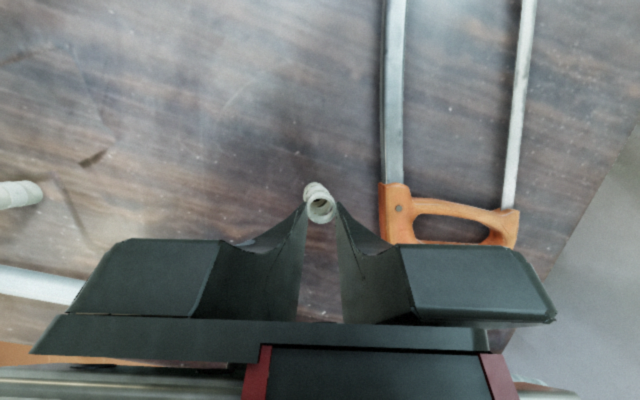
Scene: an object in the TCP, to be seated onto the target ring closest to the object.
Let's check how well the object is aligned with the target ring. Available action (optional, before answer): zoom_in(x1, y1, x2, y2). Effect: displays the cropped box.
zoom_in(260, 160, 360, 260)
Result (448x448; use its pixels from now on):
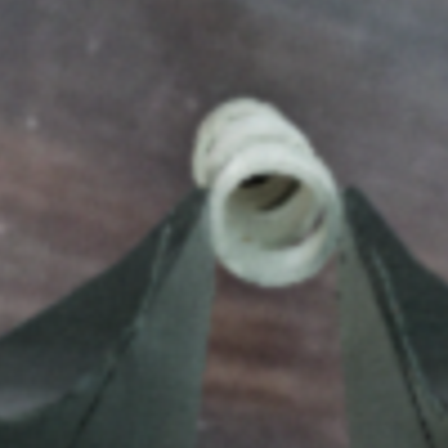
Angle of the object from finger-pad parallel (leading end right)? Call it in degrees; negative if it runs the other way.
0
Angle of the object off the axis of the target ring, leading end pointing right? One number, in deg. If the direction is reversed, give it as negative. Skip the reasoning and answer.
5
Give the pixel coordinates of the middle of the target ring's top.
[263, 193]
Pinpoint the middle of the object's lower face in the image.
[275, 203]
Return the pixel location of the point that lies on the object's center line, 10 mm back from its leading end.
[273, 223]
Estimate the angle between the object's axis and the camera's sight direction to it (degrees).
19°
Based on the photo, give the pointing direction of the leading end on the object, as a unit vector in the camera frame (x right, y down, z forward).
[0.04, -0.30, 0.95]
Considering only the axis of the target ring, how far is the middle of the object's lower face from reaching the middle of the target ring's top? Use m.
Hard to tell when looking along the axis: probably 0.0000 to 0.0110 m. A side view would help.
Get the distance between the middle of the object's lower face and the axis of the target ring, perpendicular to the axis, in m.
0.0018 m
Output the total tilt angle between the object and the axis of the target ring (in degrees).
7°
